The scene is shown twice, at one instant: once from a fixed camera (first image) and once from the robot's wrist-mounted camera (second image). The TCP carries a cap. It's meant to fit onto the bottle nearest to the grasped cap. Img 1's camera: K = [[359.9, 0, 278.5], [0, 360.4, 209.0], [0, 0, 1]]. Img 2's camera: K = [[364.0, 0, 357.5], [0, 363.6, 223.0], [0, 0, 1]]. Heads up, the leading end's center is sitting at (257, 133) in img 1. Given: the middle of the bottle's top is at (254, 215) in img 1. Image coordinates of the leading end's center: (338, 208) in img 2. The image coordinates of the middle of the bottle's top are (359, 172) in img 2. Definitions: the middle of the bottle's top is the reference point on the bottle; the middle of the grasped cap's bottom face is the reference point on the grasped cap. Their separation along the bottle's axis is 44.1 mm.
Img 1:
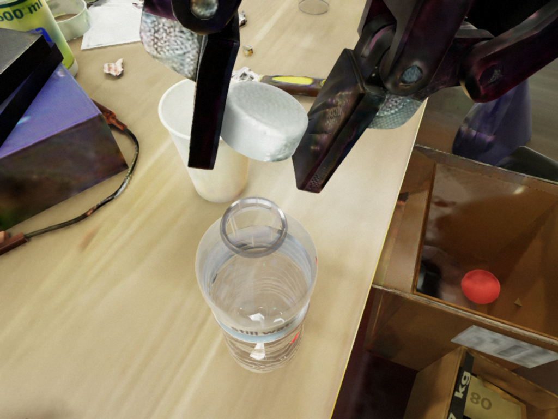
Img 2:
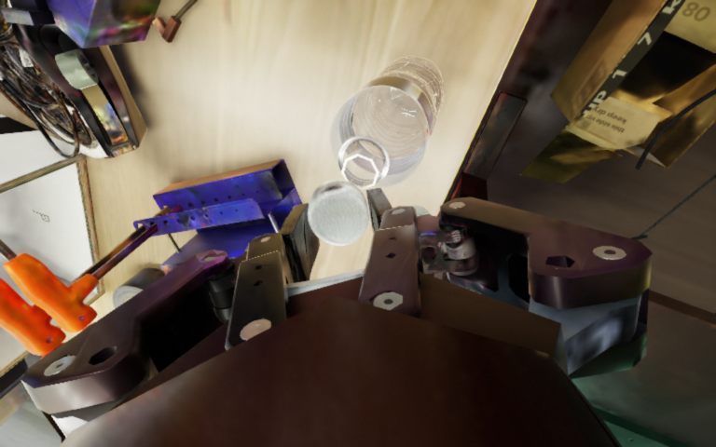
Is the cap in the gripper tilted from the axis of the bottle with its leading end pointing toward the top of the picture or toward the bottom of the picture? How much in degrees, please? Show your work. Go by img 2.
Leading end at (338, 208)
10 mm back along its center line: (337, 215)
If it were straight, that would be at (331, 219)
The difference has a component of 4.3 px toward the top of the picture
At about 2.05 px/mm, that's 4.3 / 2.05 = 2.1 mm
Its tail end leans asin(2.1 / 10) = 12° that way, so its leading end points toward the bottom of the picture
Answer: Down, 12°
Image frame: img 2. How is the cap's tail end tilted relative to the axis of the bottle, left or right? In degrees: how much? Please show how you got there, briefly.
Leading end at (338, 208)
10 mm back along its center line: (337, 215)
If it were straight, that would be at (331, 219)
The difference has a component of 6.2 px right
At about 2.29 px/mm, that's 6.2 / 2.29 = 2.7 mm
Its tail end leans asin(2.7 / 10) = 16° that way, so its leading end points left
Answer: Right, 16°
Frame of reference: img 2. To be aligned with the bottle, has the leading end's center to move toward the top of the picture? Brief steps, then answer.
Leading end at (338, 208), bottle at (359, 172)
Gap along the axis ≈ 44.1 mm
Pushed straight on, it lands at (363, 170)
Its miss has a component of 2.8 px toward the top of the picture
Scale that way ≈ 1.7 px/mm
Offset = 2.8 / 1.7 = 1.6 mm
Answer: No
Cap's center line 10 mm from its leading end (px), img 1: (266, 106)
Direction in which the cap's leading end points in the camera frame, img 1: [-0.32, 0.66, 0.68]
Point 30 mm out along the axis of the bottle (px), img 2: (343, 196)
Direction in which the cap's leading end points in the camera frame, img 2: [-0.02, -0.33, 0.94]
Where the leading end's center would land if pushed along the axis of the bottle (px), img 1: (260, 212)
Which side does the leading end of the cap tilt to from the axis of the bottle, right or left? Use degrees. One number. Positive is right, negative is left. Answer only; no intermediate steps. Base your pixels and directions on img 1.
-18
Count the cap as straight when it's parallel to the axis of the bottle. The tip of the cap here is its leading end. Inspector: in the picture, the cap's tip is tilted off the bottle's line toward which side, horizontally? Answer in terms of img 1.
Left
